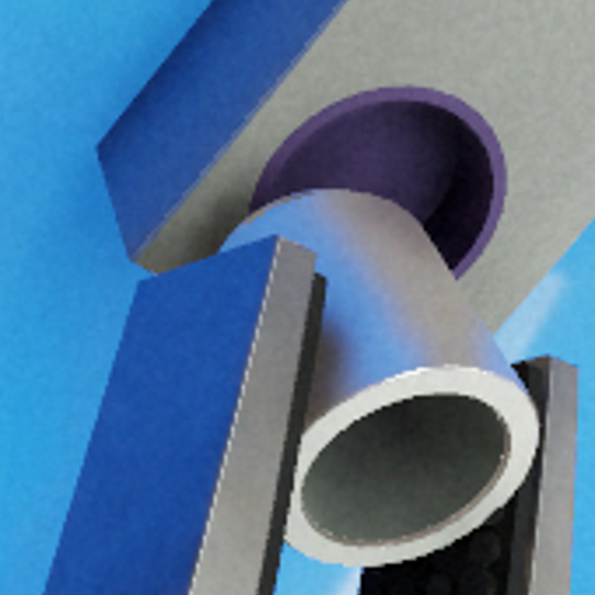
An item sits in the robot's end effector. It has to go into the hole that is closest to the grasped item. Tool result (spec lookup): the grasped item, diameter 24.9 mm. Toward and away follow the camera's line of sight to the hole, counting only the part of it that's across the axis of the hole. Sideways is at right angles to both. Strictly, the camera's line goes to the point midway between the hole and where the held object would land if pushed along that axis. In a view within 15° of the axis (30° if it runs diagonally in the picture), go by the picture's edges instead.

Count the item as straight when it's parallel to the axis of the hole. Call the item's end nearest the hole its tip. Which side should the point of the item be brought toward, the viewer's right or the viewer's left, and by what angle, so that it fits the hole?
The viewer's left, 2°
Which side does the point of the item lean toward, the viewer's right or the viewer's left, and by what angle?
The viewer's right, 2°
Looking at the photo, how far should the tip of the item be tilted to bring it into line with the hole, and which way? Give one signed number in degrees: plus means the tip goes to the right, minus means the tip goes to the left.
-2°
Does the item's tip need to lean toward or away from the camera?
It needs to lean away from the camera.
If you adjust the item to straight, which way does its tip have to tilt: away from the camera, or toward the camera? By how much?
Away from the camera, 3 degrees
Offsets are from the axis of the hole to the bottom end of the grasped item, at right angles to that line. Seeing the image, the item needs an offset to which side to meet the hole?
The right
